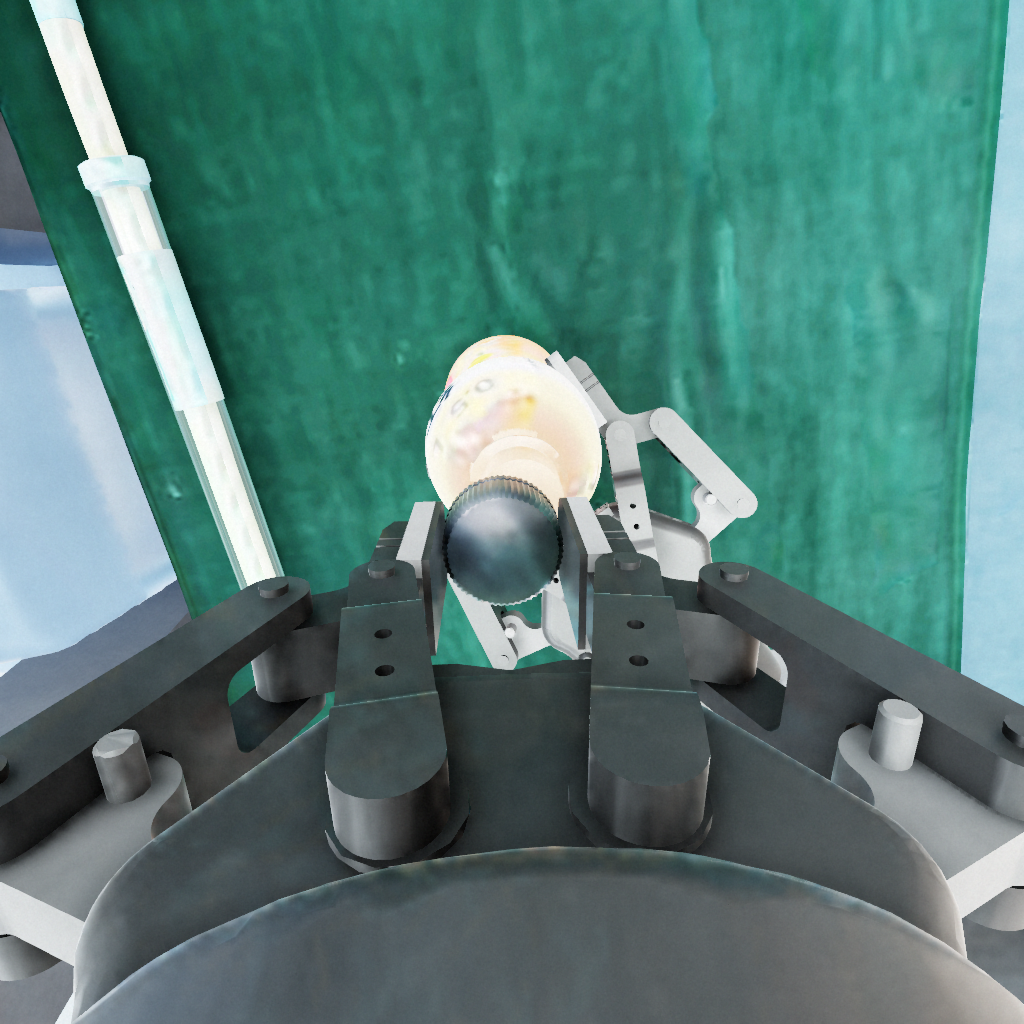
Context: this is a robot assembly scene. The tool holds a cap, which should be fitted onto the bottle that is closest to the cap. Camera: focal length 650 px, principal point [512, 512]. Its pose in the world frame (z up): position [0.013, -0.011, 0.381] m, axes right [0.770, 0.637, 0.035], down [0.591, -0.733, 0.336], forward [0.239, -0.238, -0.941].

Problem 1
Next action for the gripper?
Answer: Swing the cap's rear end 4.1° away from the camera, pivoting on its leading end. Shift the cap 6.3 mm right and 1.4 mm towards the camera. Then push it straight on.
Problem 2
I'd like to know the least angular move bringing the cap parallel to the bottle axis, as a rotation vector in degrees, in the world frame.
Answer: [3, 3, 0]
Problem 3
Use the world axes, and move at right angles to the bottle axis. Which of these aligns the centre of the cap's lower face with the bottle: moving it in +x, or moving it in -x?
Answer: +x
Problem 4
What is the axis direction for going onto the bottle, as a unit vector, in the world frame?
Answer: [0.00, 0.00, -1.00]
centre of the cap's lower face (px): [501, 530]
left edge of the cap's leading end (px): [444, 536]
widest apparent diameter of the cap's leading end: 114 px
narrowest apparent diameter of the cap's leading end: 109 px
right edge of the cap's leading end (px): [558, 524]
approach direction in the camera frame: [-0.03, -0.34, 0.94]
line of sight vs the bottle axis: 18.9°
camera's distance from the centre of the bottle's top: 18.7 cm
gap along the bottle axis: 18.3 mm
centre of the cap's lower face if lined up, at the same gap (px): [525, 523]
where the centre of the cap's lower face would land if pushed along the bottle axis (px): [500, 507]
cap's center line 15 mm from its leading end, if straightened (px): [502, 553]
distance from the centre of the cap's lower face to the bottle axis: 6.4 mm
